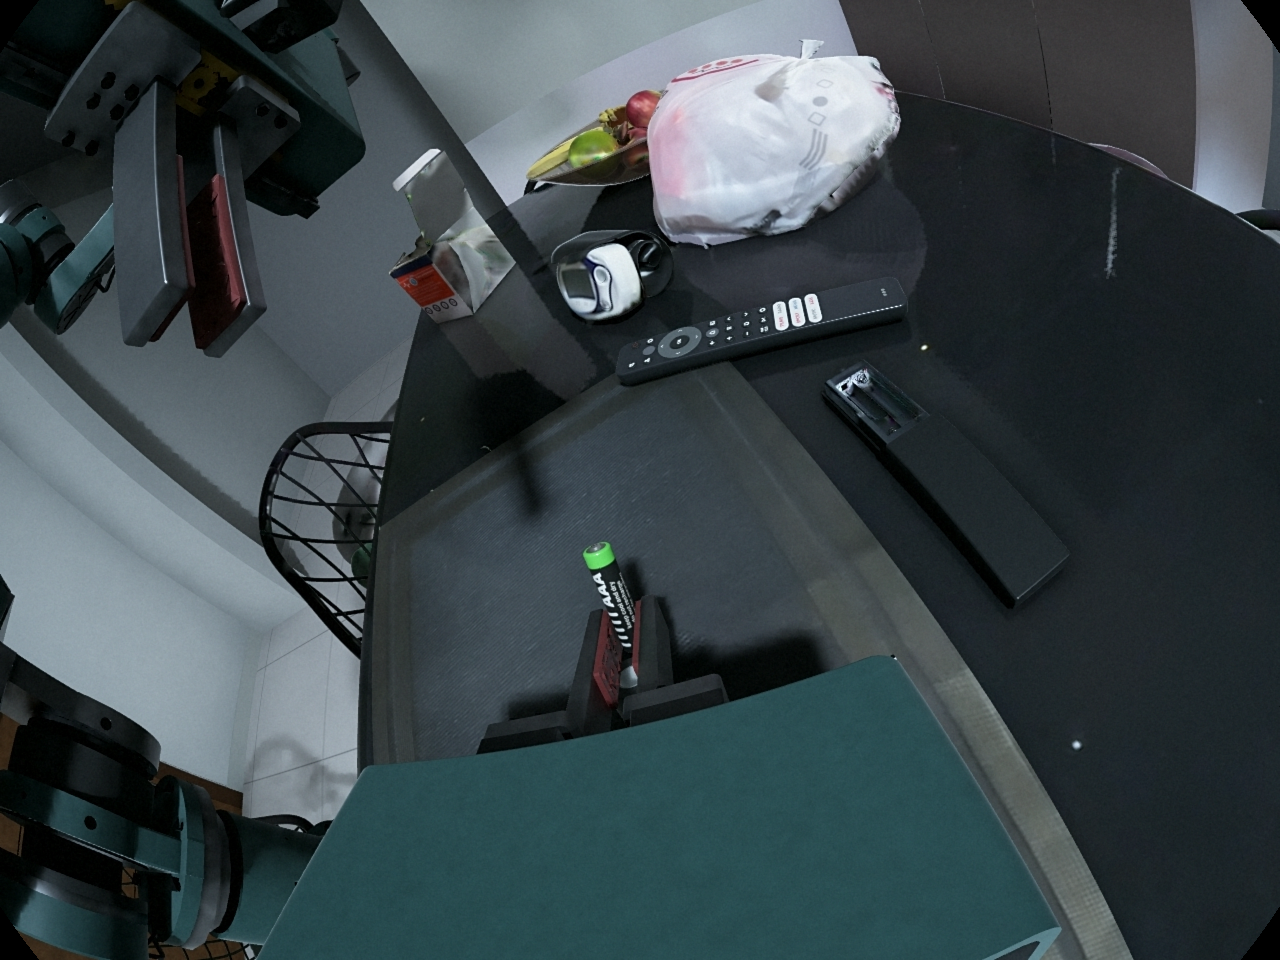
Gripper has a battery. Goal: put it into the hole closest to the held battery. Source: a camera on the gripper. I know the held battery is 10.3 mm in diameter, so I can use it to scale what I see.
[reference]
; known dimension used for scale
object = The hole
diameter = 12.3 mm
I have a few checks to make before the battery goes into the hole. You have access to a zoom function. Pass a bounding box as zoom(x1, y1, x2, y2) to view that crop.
zoom(560, 570, 720, 730)
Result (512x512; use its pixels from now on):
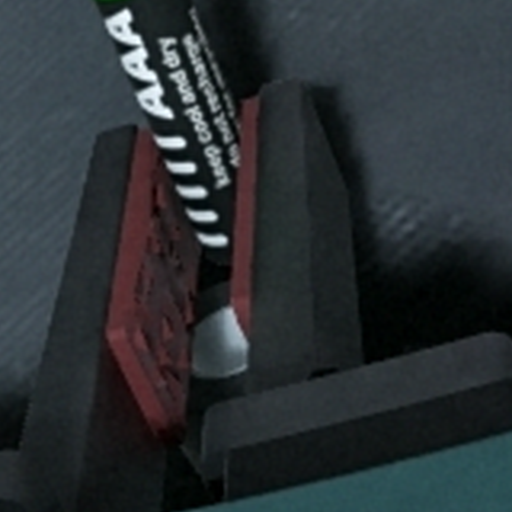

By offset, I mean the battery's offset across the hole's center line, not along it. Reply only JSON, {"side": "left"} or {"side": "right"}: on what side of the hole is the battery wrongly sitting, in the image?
{"side": "right"}

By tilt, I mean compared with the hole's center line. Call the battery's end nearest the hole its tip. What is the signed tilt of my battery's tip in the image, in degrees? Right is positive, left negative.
-5°

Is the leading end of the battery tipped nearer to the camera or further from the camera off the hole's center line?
Nearer

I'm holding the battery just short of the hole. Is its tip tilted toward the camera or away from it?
Toward the camera.

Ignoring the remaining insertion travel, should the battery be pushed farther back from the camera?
Yes.

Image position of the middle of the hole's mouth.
[230, 339]

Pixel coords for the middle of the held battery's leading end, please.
[245, 242]

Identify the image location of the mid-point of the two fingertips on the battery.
[222, 165]

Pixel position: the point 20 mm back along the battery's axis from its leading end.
[187, 105]

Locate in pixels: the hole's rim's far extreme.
[217, 314]

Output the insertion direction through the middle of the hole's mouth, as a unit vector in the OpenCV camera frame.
[0.39, 0.87, 0.30]

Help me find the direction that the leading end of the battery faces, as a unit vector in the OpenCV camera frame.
[0.33, 0.91, 0.24]

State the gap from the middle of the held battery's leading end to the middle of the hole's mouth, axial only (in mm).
14

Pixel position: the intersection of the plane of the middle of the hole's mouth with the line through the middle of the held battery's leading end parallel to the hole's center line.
[291, 324]

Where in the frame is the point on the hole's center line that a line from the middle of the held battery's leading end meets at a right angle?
[183, 258]

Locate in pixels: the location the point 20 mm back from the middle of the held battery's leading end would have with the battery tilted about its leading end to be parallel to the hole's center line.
[176, 115]

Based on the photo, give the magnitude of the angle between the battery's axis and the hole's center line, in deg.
6
